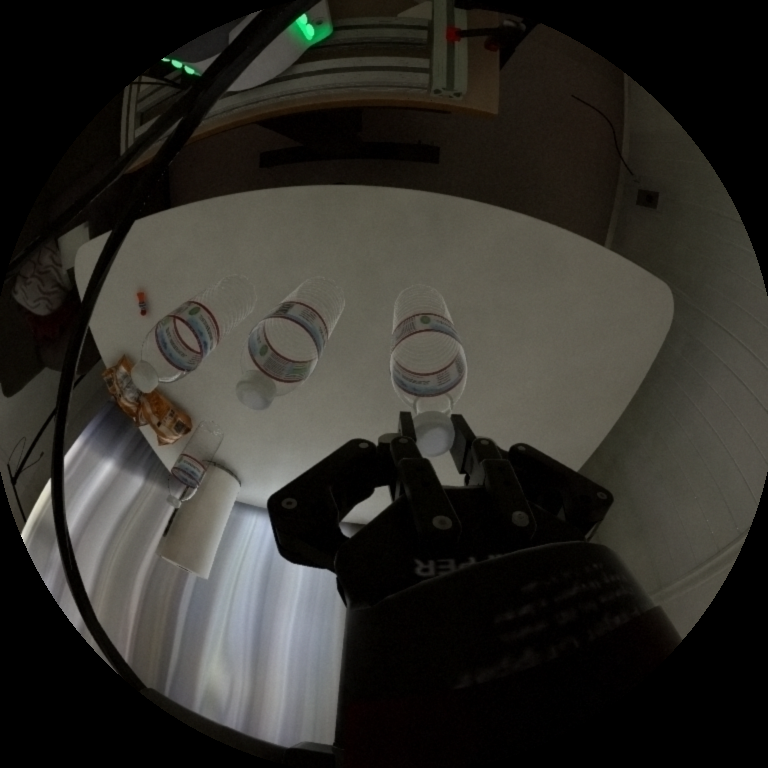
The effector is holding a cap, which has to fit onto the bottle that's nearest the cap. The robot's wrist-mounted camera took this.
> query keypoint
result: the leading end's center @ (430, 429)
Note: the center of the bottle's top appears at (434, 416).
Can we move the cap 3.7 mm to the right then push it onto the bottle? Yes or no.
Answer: No. Tilt the cap's rear end 4 degrees to the left and 12 degrees further from the camera, pivoting on its leading end. Then make that move, and slide it straight on.

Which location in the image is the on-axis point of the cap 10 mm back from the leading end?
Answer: (432, 439)

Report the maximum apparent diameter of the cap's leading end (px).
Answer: 46 px

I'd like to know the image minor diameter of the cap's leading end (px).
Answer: 37 px

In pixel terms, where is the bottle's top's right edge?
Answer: (452, 413)

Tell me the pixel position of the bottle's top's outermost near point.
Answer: (433, 403)

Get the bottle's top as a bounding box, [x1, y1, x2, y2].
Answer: [417, 403, 451, 428]

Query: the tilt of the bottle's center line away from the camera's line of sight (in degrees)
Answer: 45 degrees

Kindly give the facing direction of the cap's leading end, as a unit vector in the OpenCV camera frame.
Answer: [0.03, -0.43, 0.90]

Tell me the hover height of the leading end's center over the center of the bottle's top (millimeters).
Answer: 10.8 mm

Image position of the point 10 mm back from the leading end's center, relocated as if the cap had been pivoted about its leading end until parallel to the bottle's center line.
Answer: (431, 442)
